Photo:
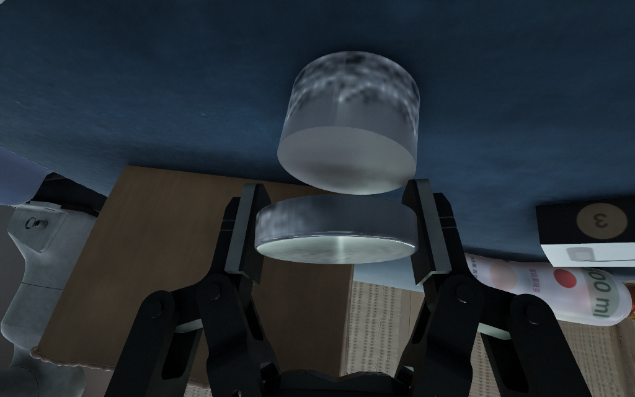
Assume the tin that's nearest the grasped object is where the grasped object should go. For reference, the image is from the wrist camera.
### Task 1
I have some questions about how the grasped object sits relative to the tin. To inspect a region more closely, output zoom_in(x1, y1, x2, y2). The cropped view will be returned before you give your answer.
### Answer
zoom_in(230, 100, 480, 350)
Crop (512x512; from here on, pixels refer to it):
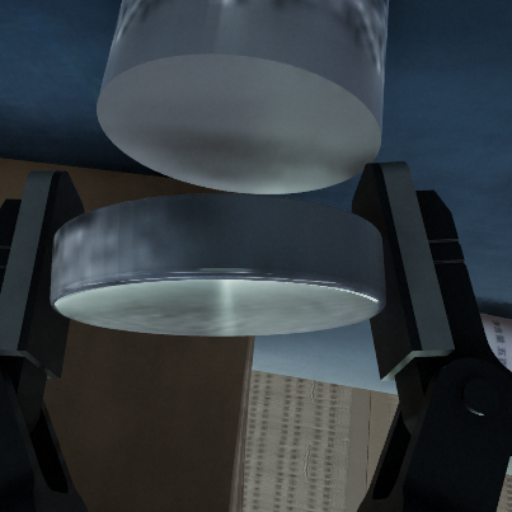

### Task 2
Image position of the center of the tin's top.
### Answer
x=233, y=138

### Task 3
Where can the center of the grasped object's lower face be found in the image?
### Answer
x=214, y=251

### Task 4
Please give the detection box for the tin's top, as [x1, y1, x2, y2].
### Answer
[98, 53, 381, 194]

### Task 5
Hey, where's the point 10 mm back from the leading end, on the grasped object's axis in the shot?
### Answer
x=215, y=302

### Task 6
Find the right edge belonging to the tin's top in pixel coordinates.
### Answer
x=375, y=159

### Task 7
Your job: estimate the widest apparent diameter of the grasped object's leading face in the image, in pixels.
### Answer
329

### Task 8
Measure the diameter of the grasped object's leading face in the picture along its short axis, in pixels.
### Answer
93

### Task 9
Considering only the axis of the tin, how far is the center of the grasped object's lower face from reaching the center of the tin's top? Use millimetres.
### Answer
25 mm

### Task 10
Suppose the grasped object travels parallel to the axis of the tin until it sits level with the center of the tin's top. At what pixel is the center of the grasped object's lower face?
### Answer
x=231, y=138

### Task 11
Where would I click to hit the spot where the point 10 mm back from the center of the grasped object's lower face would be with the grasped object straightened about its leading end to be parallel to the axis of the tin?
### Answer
x=207, y=301

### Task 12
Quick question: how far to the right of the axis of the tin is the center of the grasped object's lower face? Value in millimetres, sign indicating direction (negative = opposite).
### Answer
0

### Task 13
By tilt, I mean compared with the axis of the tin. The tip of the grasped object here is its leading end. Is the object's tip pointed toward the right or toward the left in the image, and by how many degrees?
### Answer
Toward the left, 9°

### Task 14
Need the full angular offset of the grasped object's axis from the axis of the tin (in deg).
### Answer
9
